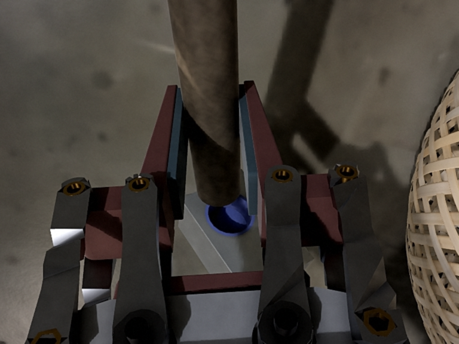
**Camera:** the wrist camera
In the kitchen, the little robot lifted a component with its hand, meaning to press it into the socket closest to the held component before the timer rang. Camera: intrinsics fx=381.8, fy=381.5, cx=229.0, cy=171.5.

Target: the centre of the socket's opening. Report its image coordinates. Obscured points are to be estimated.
(230, 213)
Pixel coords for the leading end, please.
(219, 190)
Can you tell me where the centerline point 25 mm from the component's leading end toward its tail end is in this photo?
(216, 160)
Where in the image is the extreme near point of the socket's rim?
(225, 232)
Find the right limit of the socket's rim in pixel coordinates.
(251, 219)
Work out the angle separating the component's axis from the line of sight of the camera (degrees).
35
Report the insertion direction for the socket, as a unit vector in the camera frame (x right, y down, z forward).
[-0.14, 0.57, 0.81]
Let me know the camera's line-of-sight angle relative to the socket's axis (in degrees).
30
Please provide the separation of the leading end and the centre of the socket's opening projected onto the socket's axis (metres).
0.0179
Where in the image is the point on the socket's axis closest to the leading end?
(235, 197)
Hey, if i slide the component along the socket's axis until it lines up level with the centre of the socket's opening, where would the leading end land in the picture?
(215, 206)
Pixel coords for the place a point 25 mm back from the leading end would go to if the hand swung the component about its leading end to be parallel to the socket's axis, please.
(225, 163)
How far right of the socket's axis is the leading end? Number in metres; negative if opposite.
-0.0093
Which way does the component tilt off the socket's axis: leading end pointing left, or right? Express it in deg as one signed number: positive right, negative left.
10
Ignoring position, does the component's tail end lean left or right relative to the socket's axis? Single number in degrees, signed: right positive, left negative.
-10
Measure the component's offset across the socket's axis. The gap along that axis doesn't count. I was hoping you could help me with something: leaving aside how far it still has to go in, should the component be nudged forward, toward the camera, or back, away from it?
forward
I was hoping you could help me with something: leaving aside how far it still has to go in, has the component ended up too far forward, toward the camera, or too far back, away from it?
back
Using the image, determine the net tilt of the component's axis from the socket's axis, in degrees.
11
